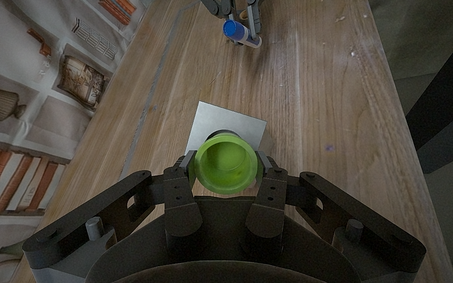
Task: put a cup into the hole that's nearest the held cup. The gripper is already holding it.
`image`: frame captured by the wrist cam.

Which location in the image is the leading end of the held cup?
(226, 151)

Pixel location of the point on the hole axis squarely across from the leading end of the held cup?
(224, 151)

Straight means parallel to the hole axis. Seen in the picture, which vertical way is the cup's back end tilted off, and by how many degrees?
Down, 9°

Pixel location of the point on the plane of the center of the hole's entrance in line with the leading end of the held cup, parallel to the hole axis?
(225, 150)

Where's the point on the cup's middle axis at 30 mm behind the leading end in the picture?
(225, 164)

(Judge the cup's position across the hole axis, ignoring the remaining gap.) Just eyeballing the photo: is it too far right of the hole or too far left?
It's too far right.

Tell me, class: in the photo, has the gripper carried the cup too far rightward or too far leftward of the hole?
It has carried it too far rightward.

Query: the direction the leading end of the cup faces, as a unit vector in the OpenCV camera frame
[0.00, -0.28, 0.96]

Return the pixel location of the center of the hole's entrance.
(224, 150)

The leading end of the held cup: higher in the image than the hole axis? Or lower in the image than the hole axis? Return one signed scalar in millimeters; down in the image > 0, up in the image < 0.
0.0

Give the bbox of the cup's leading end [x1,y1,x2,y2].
[205, 132, 246, 170]
